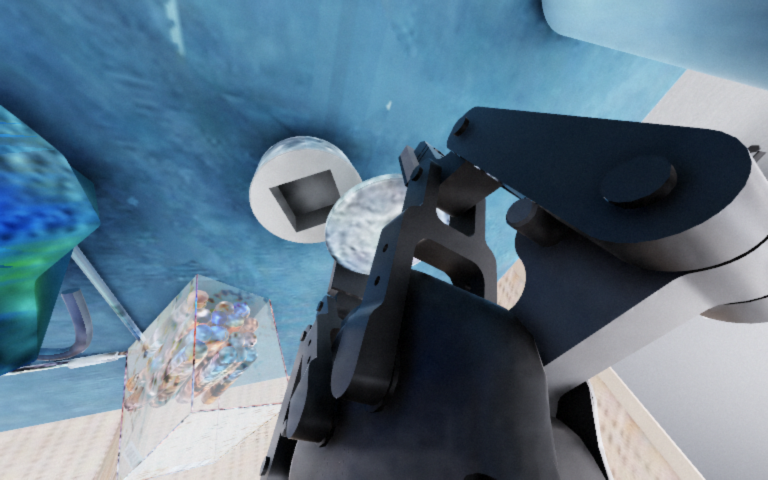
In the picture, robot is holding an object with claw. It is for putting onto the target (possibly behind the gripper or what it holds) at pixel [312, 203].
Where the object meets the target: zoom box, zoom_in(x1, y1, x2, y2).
zoom_in(120, 50, 480, 410)
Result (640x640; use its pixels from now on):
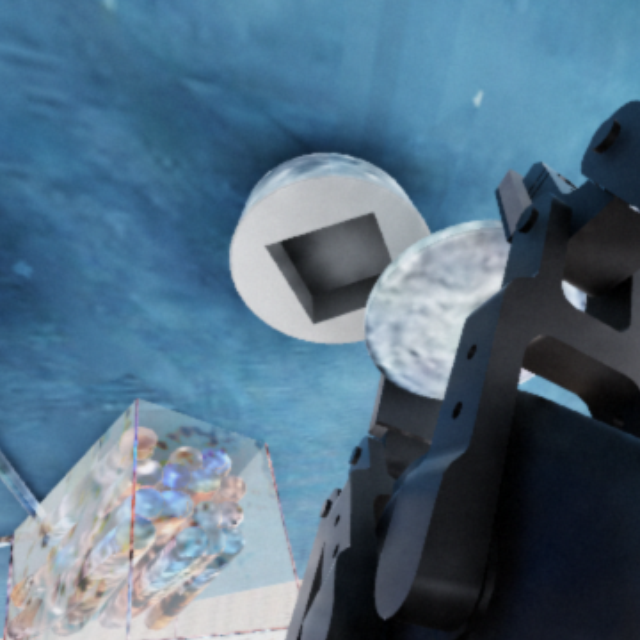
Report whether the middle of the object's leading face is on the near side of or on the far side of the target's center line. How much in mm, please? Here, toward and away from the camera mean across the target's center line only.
far side, 11 mm
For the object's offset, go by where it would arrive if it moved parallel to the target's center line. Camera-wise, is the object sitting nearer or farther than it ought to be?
farther
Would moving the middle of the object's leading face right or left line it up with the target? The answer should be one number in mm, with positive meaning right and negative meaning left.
-34
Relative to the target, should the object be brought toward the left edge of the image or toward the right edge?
It should be brought toward the left edge.
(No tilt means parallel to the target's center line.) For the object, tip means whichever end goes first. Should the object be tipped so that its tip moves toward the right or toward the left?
Its tip should move toward the left.
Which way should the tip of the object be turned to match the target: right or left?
Left
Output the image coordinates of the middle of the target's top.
(341, 272)
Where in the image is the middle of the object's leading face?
(476, 318)
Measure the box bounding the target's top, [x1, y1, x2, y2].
[228, 175, 436, 345]
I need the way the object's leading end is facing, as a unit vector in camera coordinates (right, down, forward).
[-0.22, -0.68, 0.70]
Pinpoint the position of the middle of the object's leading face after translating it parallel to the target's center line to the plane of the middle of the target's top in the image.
(453, 269)
